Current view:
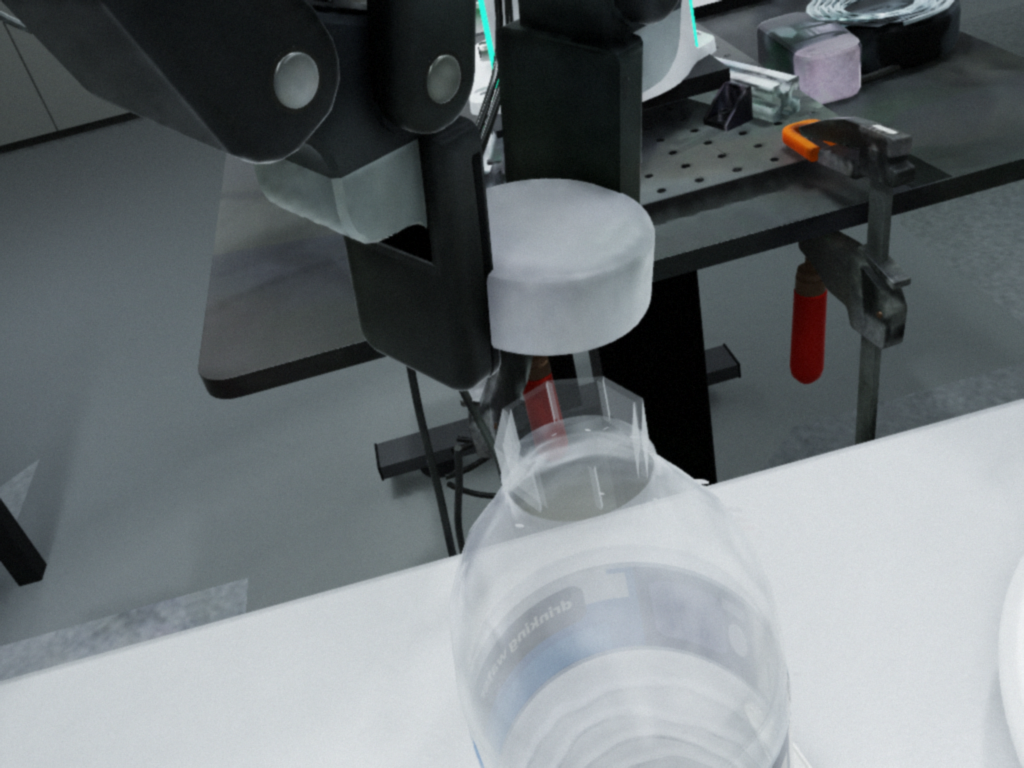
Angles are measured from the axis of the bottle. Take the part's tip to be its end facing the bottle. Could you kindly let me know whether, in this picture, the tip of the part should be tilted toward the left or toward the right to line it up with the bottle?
The tip should be tilted toward the right.
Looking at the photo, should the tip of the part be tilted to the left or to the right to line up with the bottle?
To the right.
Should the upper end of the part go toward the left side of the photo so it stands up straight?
Yes
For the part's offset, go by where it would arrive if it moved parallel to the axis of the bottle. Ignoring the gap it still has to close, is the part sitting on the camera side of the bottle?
No
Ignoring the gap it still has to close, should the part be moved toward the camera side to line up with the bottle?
Yes
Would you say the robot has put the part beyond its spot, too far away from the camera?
Yes
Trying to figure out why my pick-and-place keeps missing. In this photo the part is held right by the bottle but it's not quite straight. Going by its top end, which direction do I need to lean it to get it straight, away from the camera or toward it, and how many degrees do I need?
Away from the camera, 3°
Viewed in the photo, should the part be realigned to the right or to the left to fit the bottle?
Left
